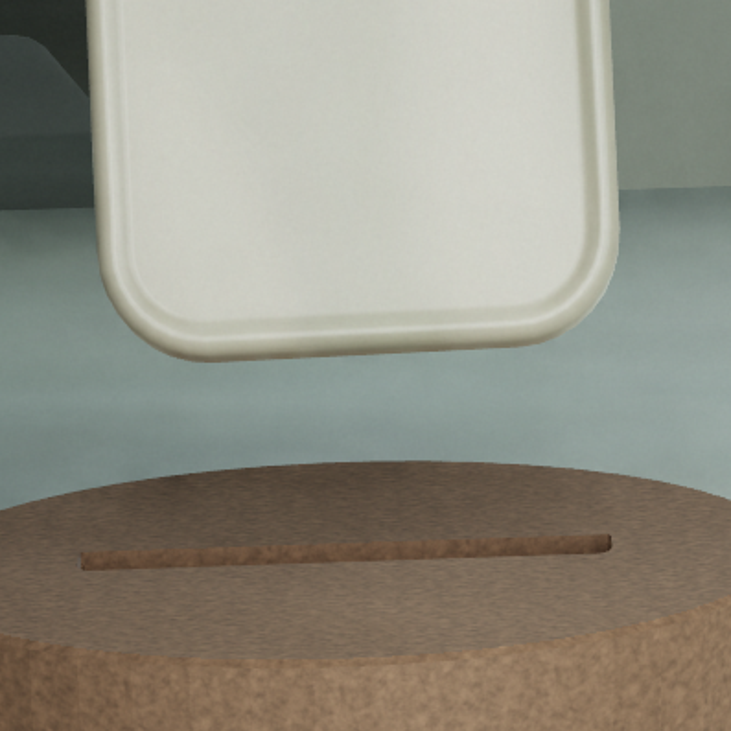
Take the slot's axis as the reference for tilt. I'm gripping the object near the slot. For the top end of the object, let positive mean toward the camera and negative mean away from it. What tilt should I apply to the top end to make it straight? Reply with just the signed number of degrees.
14
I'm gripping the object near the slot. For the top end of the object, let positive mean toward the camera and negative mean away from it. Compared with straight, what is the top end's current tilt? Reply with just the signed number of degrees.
-14
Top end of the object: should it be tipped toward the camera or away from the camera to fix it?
toward
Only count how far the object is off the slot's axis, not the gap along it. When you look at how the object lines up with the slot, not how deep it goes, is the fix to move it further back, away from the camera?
No
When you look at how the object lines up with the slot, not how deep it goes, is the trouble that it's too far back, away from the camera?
Yes
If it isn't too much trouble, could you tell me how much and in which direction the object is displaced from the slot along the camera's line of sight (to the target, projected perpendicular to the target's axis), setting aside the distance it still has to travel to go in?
3.9 mm away from the camera
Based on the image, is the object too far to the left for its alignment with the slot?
No
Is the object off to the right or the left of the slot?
It's off to the right.
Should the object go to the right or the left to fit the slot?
It should go to the left.
